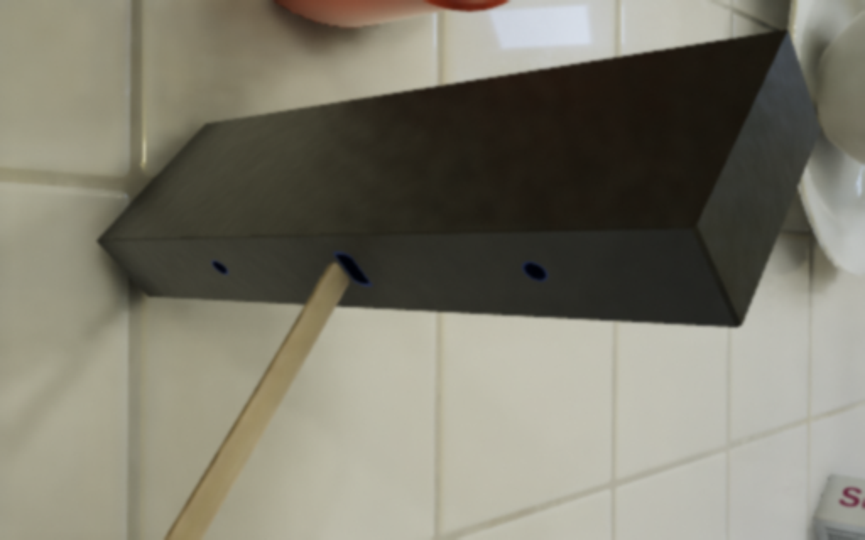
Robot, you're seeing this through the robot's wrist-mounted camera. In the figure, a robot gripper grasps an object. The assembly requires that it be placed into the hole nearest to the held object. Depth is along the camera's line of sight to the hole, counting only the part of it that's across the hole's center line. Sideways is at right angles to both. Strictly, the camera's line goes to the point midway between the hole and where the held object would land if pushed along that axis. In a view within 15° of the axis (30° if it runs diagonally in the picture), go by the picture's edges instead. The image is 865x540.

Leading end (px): (340, 271)
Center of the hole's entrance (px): (352, 269)
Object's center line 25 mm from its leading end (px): (272, 379)
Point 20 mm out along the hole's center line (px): (292, 352)
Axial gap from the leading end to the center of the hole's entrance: 2.6 mm
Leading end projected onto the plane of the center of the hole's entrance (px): (347, 260)

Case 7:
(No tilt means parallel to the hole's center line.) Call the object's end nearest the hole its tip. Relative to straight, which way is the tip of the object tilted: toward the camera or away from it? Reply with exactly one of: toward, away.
away

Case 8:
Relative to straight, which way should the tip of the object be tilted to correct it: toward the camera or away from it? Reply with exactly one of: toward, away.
toward

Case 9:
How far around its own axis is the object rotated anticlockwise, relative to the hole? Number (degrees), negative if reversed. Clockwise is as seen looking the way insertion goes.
1

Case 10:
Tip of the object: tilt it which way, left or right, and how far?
3° to the right

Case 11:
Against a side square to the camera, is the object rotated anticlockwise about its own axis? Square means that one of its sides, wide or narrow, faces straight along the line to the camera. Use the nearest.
No

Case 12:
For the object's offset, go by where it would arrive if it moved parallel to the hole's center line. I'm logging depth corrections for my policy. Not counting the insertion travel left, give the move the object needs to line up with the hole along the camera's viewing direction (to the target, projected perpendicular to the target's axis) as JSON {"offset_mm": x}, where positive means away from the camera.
{"offset_mm": 1.5}

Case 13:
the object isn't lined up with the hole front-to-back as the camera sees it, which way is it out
forward, toward the camera
